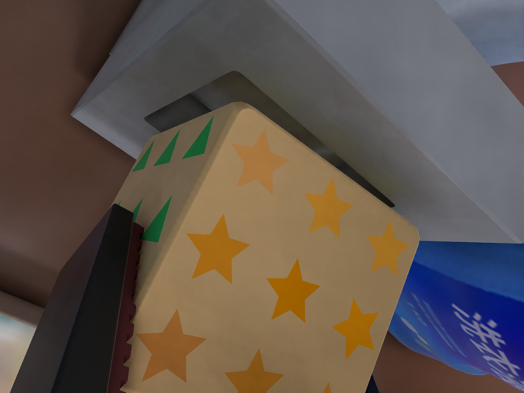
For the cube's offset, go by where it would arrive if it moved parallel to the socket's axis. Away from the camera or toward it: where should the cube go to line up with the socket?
Away from it

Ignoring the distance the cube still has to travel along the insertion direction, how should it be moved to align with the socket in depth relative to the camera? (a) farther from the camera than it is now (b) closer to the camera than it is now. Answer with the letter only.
a

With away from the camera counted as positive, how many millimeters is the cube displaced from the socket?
-10.2 mm

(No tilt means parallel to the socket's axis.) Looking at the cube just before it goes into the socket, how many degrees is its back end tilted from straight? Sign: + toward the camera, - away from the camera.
-3.6°

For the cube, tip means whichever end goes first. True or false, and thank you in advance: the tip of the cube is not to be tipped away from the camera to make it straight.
False

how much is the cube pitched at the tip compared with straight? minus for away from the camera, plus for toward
+3.6°

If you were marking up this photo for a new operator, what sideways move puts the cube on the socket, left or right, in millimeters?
Left, 6.0 mm

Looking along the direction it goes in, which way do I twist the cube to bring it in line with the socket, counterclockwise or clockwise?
Twist it 2.0° clockwise.
